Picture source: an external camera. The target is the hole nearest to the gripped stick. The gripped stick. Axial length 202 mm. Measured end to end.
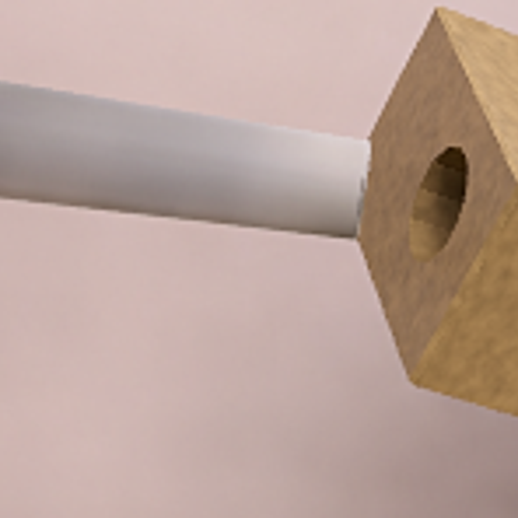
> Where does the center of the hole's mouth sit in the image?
(437,204)
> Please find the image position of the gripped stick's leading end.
(362,191)
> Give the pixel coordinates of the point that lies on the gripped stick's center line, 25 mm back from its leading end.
(47,147)
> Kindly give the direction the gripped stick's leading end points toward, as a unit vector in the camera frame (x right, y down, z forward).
[0.99, 0.13, 0.02]
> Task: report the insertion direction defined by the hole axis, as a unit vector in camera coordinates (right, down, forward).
[0.86, 0.23, 0.46]
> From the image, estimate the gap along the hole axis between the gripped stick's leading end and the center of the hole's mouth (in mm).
7 mm
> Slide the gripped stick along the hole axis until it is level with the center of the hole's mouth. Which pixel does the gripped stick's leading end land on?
(436,216)
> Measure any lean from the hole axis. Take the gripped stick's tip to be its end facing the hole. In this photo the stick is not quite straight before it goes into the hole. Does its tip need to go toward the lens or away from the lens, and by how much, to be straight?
Away from the lens, 25°
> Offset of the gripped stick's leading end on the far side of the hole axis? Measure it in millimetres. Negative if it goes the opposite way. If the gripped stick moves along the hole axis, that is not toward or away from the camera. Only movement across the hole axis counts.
0
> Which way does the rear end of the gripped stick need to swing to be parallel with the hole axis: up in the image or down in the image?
Up
